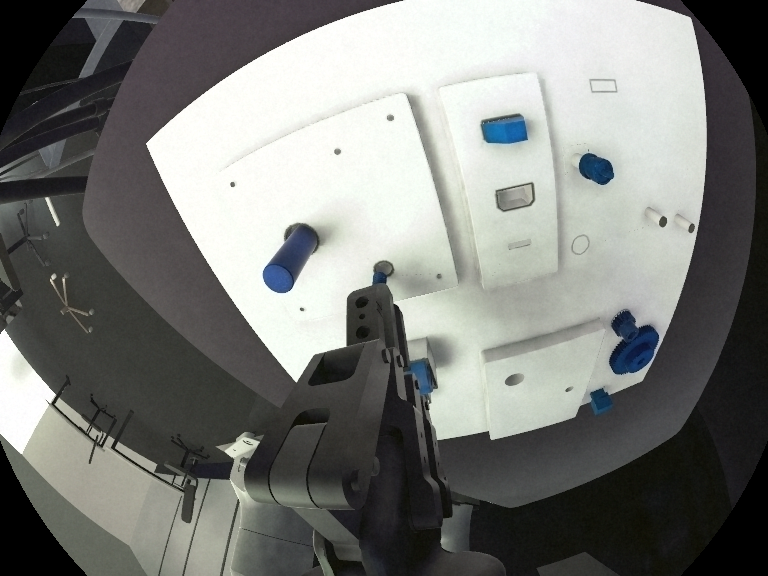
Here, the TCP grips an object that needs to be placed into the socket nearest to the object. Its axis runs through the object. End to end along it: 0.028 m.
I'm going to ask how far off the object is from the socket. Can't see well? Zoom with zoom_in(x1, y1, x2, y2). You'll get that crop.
zoom_in(340, 230, 440, 330)
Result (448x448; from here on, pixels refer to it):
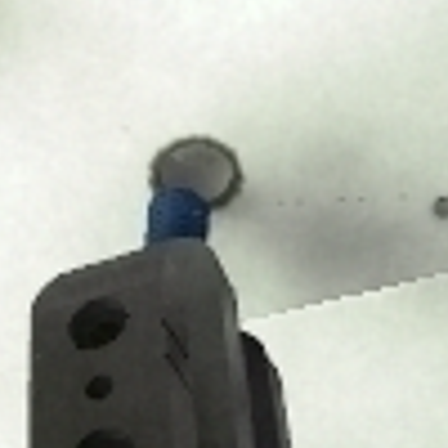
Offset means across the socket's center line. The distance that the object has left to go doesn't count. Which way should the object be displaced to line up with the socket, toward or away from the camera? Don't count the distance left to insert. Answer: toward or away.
toward
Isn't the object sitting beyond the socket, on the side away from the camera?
Yes
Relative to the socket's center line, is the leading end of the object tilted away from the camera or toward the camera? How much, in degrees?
Can't tell exactly from this view: probably between 39 deg toward and 7 deg toward. I'd look again from closer, or from another side.
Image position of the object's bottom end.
(179, 206)
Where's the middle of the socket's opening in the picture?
(195, 177)
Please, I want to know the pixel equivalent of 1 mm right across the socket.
7.9
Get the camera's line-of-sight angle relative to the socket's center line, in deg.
32 deg
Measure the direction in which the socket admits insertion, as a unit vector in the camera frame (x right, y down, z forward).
[0.05, -0.58, 0.82]
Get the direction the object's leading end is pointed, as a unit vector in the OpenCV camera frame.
[0.06, -0.77, 0.64]
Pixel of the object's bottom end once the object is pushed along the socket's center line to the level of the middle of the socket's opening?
(180, 196)
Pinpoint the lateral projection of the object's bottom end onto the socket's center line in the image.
(194, 186)
